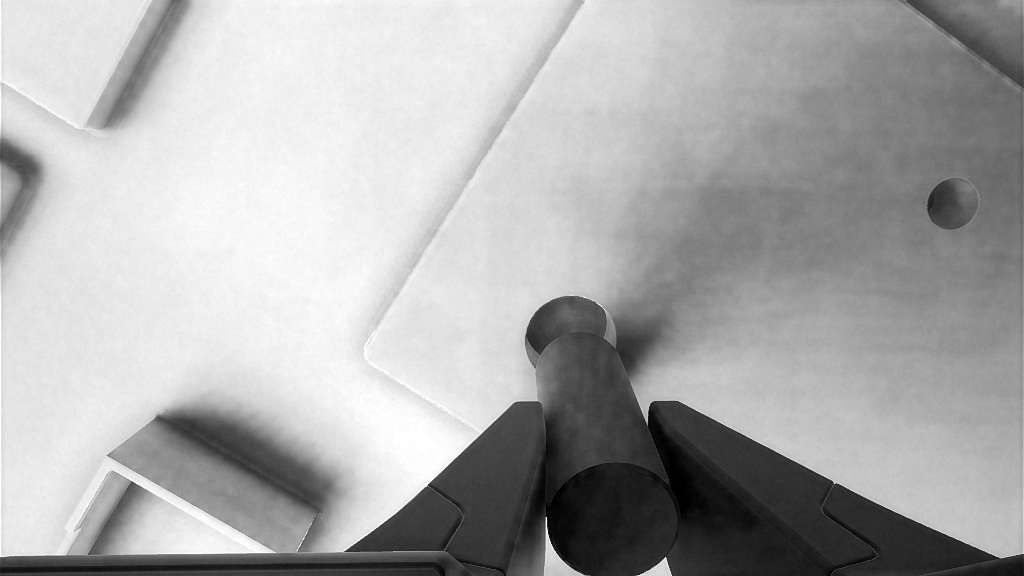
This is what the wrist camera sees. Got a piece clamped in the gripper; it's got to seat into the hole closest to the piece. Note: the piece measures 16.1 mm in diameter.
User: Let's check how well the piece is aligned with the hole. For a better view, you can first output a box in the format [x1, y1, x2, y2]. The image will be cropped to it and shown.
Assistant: [440, 206, 810, 576]
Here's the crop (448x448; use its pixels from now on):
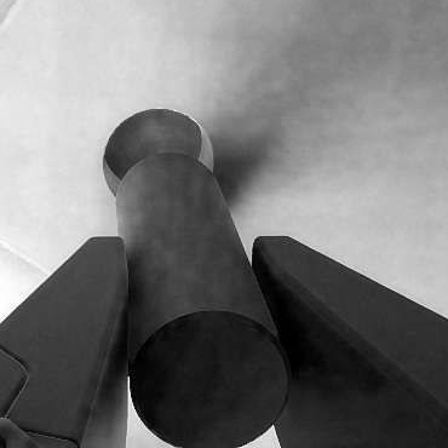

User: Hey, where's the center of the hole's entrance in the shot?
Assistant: (158, 162)

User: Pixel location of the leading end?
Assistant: (168, 201)

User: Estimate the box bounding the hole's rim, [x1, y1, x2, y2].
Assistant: [104, 109, 213, 214]

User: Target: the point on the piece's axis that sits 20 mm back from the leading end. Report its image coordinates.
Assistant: (181, 258)

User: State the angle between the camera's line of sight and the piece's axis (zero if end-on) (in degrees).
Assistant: 22°

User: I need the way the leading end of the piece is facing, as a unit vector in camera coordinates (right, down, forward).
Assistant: [0.00, -0.26, 0.97]

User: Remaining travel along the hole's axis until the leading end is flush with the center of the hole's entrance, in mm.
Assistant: 2 mm

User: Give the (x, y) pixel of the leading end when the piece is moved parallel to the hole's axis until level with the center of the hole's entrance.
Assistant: (167, 198)

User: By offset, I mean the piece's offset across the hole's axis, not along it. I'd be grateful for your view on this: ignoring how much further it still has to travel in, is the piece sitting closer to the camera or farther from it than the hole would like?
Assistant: farther

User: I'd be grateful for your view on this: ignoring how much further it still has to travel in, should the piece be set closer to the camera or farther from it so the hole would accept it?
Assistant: closer

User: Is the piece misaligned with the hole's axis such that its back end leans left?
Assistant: Yes

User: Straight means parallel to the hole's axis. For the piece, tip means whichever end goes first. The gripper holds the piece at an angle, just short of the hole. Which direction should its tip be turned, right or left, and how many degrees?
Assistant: Left, 2 degrees

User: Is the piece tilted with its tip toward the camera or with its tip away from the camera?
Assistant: It's tilted 4° with its tip toward the camera.
